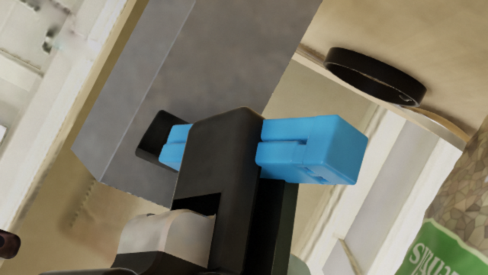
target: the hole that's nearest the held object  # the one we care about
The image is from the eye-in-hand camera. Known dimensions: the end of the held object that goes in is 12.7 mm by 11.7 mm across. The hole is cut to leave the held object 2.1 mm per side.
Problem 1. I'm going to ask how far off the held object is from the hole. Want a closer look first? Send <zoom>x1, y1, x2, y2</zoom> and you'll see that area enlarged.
<zoom>60, 5, 330, 275</zoom>
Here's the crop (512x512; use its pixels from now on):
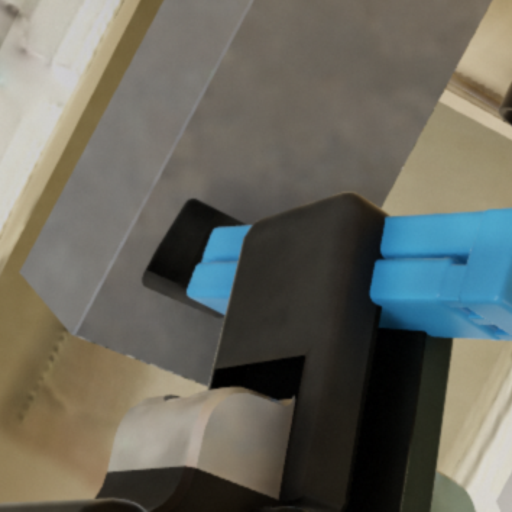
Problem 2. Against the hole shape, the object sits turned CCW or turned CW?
CW
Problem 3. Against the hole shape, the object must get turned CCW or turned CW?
CCW
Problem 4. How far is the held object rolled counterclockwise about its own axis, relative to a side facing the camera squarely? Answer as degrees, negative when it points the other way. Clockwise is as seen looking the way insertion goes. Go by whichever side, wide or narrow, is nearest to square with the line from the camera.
-22
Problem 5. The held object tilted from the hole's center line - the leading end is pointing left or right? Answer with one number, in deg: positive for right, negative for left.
-12
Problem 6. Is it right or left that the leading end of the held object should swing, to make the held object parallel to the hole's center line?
right
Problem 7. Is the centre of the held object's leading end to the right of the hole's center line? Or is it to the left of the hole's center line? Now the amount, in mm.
2.1 mm left
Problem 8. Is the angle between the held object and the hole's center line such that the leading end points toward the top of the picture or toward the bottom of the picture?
down
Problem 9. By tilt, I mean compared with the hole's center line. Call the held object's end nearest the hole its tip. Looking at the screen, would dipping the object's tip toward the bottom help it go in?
No
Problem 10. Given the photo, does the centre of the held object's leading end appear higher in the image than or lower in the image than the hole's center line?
higher
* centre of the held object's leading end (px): (225, 276)
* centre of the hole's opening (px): (205, 259)
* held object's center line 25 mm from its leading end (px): (334, 279)
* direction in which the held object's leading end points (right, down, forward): [-0.66, 0.00, 0.75]
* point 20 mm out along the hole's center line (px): (259, 299)
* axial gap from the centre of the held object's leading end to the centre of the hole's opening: 12.9 mm
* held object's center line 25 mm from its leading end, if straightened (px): (304, 334)
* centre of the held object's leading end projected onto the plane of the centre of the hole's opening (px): (192, 251)
